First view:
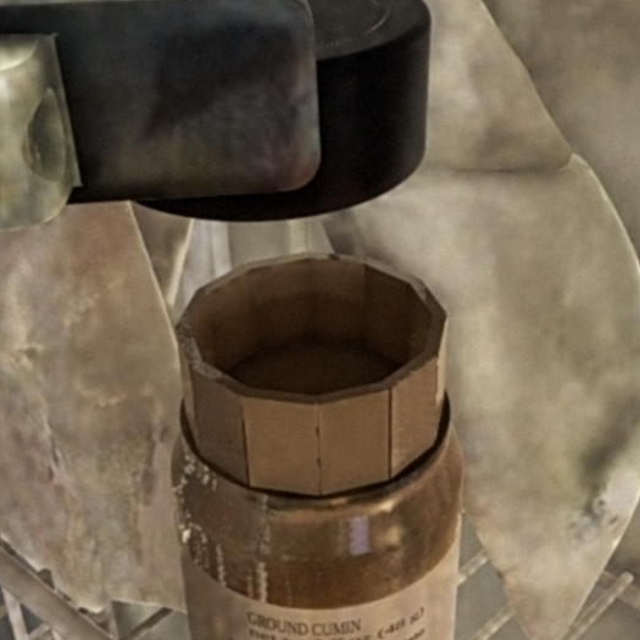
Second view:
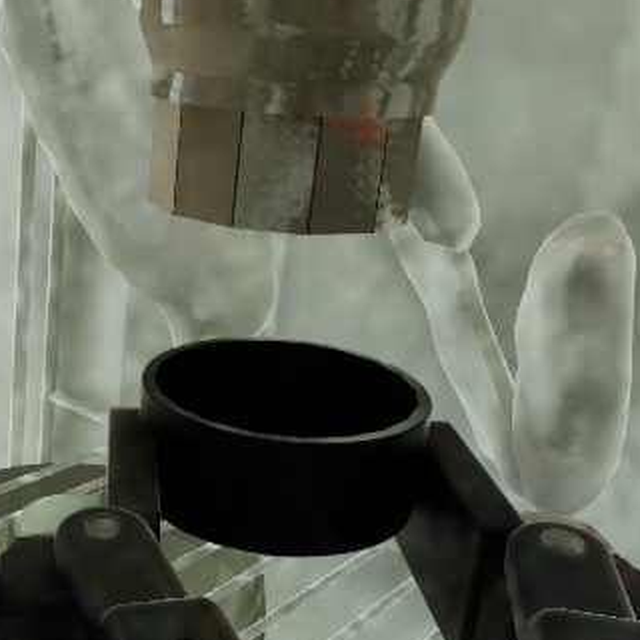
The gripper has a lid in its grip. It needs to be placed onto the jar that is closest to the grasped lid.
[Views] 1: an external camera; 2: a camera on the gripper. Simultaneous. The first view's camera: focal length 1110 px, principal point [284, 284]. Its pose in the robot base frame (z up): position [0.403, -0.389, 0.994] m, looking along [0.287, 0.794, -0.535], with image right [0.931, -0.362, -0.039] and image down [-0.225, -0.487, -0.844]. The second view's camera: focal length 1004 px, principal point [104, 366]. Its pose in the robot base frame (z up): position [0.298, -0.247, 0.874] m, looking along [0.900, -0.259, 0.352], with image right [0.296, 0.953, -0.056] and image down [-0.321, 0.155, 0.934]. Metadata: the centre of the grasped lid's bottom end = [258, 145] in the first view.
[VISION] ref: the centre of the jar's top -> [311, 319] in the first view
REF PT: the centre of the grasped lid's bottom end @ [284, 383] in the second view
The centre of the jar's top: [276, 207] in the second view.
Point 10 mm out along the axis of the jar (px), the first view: [309, 259]
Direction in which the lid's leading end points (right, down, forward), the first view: [0.03, 0.86, 0.52]
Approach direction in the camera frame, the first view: [0.04, 0.84, 0.54]
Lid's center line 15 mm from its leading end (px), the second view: [275, 468]
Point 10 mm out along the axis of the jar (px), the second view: [269, 270]
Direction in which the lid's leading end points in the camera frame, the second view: [0.03, -0.93, -0.36]
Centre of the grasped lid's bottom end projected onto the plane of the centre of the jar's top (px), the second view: [305, 217]
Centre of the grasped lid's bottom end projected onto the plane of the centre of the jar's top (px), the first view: [268, 309]
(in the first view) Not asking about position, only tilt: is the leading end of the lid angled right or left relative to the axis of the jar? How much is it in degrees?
0 deg
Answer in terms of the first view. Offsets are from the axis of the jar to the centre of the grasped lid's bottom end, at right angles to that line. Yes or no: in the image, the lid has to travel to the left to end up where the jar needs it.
No
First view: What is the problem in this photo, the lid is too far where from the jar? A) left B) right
A
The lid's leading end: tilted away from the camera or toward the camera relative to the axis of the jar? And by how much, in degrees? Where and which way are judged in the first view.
Toward, 1 deg
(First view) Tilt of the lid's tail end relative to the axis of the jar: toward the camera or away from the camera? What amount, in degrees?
Away, 1 deg
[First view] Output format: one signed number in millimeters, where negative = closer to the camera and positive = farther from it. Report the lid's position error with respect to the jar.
3.0
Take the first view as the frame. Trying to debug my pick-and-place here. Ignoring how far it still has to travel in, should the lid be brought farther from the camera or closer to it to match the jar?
Closer
